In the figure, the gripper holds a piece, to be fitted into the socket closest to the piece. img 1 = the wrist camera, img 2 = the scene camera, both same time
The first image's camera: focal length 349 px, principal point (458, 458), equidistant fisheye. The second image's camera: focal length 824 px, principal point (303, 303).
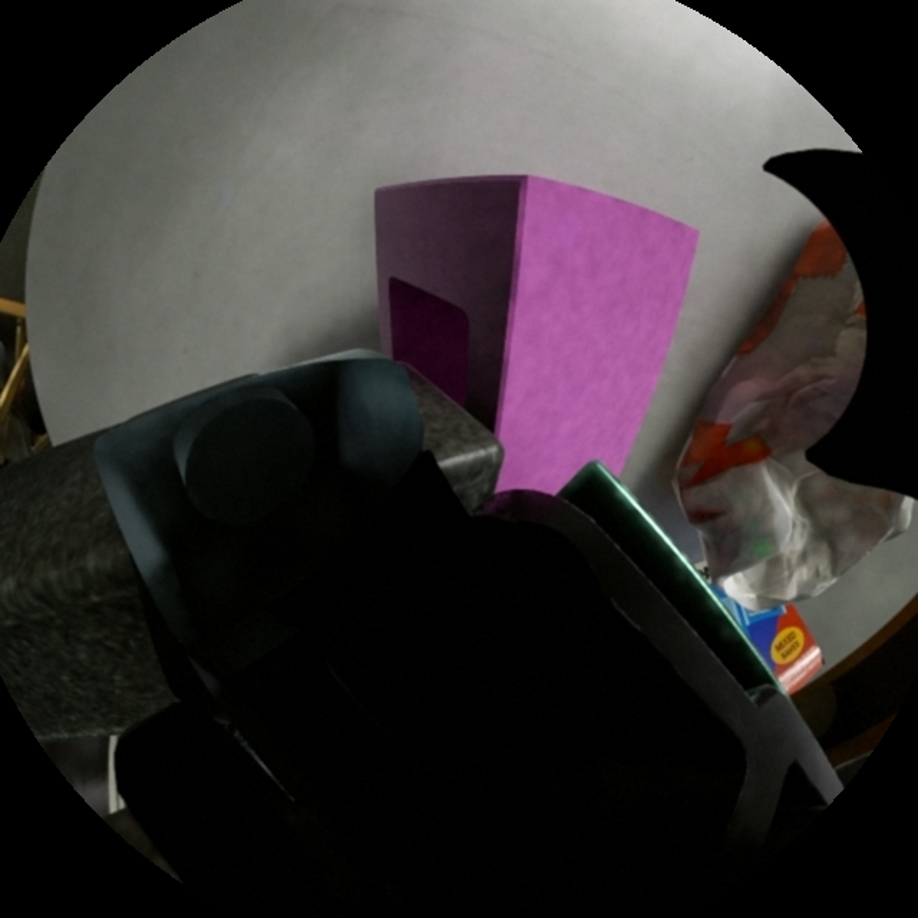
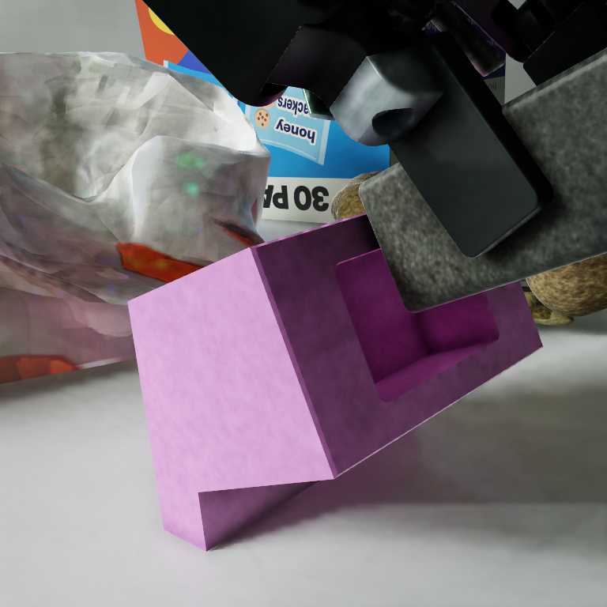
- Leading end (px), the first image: (435, 503)
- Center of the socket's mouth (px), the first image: (422, 405)
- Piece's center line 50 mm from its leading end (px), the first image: (188, 582)
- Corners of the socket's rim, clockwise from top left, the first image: (388, 274), (470, 312), (457, 531), (400, 452)
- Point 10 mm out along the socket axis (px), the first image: (379, 418)
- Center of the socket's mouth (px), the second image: (424, 304)
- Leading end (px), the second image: (448, 224)
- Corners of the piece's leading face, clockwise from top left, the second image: (352, 187), (487, 145), (532, 256), (403, 316)
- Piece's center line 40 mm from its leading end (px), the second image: (585, 166)
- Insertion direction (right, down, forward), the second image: [-0.65, 0.22, 0.72]
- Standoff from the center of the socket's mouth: 0.55 cm
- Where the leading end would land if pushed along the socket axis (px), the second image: (431, 231)
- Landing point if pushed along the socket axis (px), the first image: (459, 493)
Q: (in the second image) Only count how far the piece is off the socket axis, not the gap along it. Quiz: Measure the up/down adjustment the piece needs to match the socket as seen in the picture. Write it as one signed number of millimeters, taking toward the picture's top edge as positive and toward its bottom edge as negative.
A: -16.4 mm
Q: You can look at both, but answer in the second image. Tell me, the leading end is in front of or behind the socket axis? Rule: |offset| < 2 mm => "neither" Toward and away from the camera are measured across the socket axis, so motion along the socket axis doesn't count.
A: Behind
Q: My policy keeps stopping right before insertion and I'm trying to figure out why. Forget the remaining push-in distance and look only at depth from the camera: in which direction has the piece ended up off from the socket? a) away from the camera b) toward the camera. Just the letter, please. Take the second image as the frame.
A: a
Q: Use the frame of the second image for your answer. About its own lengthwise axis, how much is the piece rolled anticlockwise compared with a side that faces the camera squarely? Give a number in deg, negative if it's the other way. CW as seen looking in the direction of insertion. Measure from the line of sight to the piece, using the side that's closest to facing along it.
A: -1
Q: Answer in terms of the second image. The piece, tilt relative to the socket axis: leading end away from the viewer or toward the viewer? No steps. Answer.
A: Away
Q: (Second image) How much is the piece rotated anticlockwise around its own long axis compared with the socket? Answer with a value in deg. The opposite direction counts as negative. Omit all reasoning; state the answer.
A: 1
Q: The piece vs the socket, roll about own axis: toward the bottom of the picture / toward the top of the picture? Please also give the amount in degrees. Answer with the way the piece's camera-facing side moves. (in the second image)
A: Down, 1°
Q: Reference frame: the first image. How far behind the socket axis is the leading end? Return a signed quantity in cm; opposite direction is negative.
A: -0.28
